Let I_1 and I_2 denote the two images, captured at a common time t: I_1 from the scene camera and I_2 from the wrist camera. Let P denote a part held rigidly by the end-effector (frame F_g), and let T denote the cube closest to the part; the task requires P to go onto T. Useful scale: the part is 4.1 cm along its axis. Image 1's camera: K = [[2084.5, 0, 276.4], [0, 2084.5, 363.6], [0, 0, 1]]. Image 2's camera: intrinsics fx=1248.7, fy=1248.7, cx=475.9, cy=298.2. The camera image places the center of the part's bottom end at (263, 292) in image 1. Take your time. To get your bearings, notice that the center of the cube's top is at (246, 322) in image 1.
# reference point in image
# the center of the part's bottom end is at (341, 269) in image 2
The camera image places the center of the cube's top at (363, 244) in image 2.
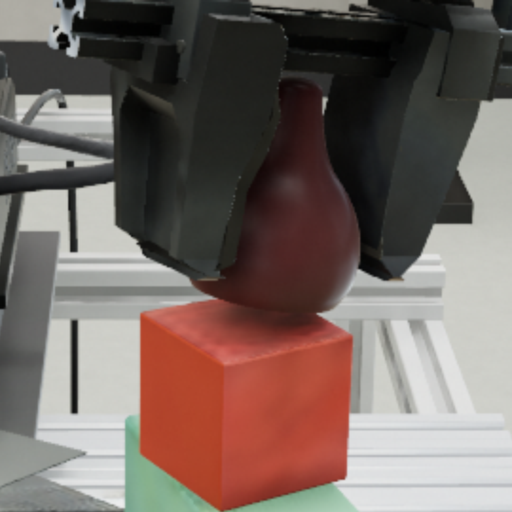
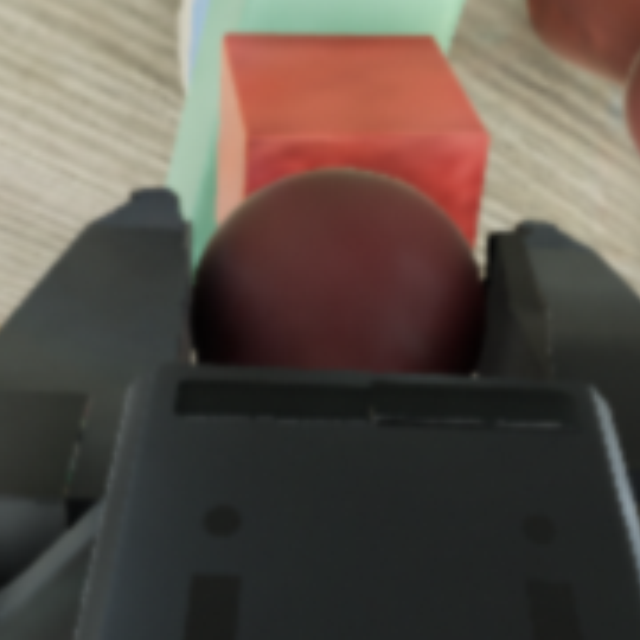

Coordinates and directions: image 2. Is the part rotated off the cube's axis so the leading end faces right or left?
Right

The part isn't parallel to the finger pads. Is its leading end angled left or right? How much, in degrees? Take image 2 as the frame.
Right, 1 deg

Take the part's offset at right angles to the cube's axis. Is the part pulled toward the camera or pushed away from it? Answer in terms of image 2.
pulled

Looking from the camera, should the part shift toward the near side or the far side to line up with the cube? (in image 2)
Far side
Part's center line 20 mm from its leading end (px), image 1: (281, 188)
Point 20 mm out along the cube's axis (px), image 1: (248, 219)
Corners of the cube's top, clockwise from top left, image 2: (246, 132), (499, 136), (463, 338), (235, 346)
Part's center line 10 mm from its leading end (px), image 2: (339, 321)
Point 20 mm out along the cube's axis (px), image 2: (397, 343)
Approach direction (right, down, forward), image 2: [-0.25, -0.58, 0.78]
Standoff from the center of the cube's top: 5 mm
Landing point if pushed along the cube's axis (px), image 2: (333, 245)
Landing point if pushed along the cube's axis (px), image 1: (263, 318)
